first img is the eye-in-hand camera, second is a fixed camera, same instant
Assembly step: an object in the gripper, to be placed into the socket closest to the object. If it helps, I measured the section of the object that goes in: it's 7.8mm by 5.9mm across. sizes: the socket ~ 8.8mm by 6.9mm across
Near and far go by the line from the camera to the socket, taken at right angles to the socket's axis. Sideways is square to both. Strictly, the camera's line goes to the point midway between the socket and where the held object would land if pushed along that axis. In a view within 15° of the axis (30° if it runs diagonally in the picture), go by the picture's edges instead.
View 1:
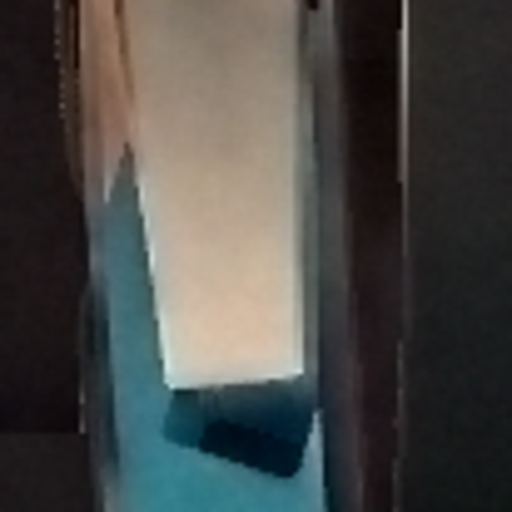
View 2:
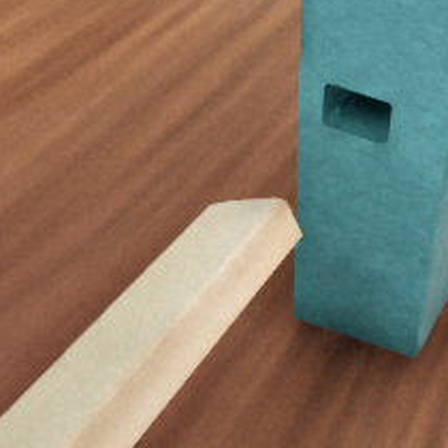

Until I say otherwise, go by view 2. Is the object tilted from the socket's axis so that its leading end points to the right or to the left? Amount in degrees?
1.4° left
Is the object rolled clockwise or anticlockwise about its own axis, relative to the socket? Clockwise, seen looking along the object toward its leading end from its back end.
anticlockwise
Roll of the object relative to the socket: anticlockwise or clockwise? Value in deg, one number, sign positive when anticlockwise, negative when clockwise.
20.6
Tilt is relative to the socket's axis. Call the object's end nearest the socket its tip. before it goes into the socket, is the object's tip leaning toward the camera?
yes
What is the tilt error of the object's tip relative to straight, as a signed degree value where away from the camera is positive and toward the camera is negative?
-1.9°
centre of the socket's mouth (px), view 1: (242, 407)
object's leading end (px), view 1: (230, 338)
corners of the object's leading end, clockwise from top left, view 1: (162, 293), (293, 287), (300, 384), (167, 390)
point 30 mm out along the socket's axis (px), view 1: (223, 284)
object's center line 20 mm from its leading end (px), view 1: (217, 227)
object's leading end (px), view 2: (263, 214)
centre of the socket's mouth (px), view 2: (356, 114)
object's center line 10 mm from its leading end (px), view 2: (191, 295)
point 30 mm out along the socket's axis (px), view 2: (170, 312)
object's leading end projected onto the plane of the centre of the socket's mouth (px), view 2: (357, 114)
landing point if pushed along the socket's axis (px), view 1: (241, 406)
